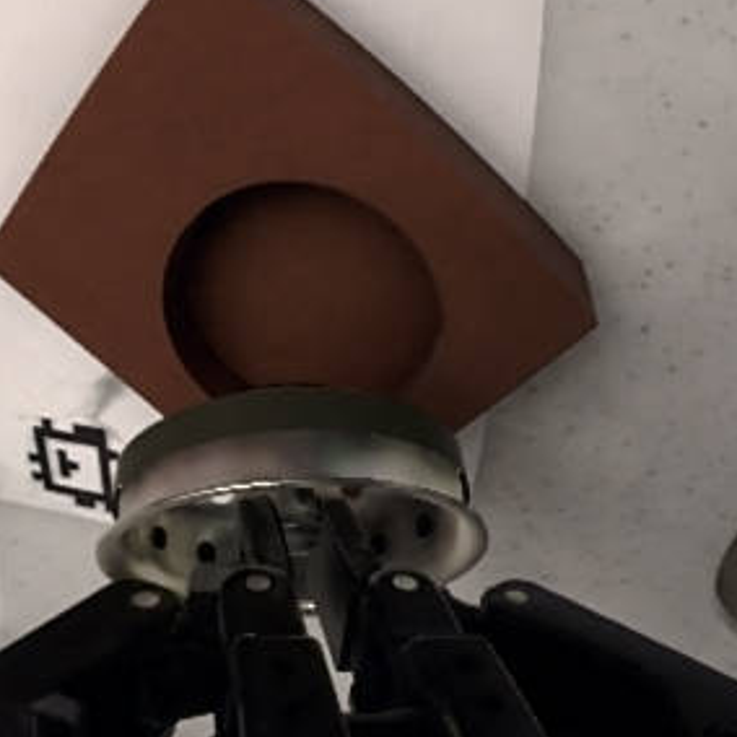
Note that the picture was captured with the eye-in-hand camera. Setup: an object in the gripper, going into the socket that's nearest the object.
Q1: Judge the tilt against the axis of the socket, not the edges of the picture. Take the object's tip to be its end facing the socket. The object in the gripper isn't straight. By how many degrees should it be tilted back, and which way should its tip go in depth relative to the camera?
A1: 20°, tip away from the camera
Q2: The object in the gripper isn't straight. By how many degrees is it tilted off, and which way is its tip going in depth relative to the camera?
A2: 20°, tip toward the camera
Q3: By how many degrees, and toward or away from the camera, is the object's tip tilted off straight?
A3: 20 degrees, toward the camera.
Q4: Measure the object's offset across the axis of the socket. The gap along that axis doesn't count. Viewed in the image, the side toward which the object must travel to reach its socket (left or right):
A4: Left
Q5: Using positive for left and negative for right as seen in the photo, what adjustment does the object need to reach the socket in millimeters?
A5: +9 mm
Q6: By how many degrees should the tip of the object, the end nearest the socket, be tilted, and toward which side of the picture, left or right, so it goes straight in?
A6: 24° to the right
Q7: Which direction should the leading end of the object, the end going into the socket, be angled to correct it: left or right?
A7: right
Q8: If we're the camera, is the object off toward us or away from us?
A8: away from us
